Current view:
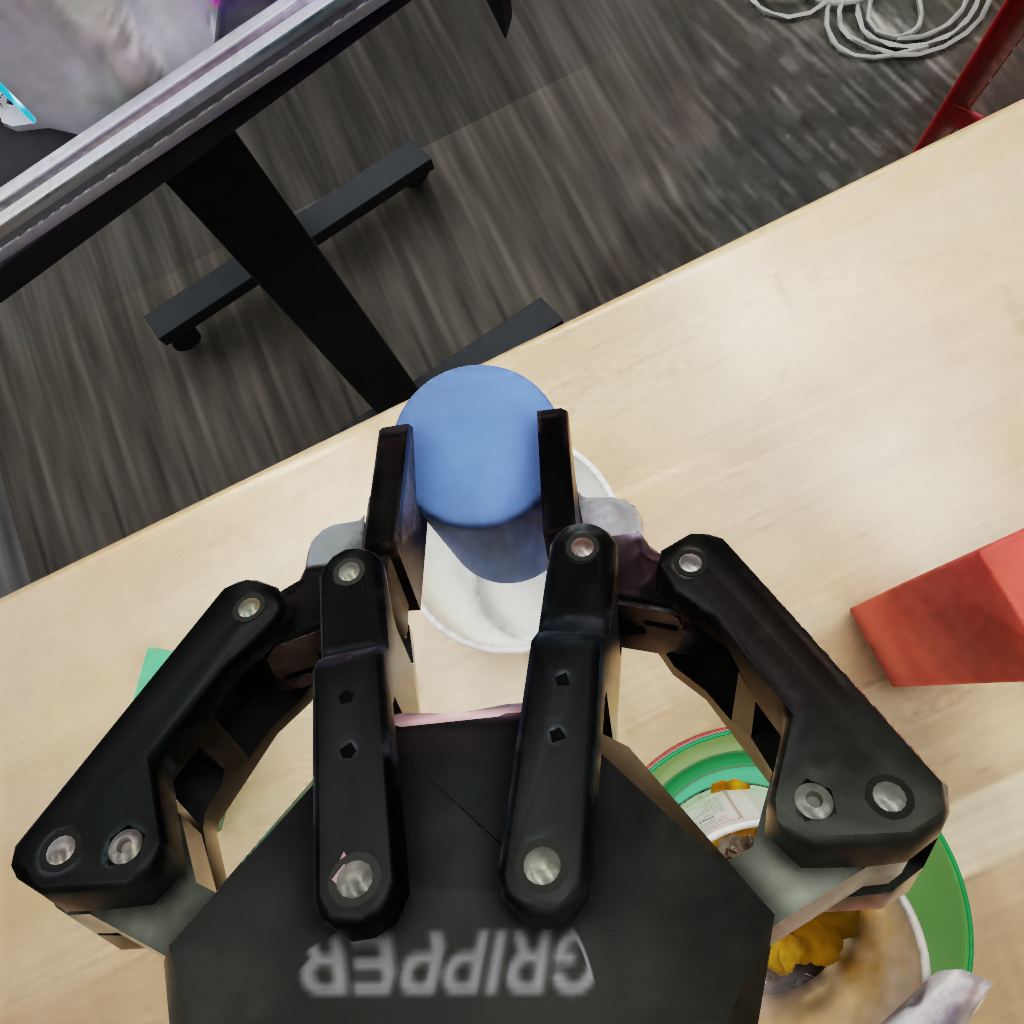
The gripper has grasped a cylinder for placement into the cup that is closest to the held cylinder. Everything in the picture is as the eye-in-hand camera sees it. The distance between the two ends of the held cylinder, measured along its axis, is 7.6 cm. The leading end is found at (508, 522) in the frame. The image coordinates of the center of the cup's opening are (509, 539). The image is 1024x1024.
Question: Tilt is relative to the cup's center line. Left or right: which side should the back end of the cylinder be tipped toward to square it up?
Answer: Left
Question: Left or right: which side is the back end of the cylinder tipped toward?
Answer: Right
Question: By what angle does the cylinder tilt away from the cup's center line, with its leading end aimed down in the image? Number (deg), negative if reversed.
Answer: 1
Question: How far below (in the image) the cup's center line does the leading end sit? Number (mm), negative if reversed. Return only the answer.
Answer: 2
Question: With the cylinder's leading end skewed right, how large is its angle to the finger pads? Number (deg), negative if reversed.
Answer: -1
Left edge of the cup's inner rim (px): (405, 542)
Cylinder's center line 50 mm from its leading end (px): (489, 476)
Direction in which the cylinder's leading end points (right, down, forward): [0.09, 0.24, 0.97]
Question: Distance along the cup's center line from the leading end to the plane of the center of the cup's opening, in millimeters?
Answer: Hard to tell from nearly end-on: about 18 to 49 mm. A side view would settle it.
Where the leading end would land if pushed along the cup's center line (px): (524, 543)
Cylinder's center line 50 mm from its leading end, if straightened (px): (478, 480)
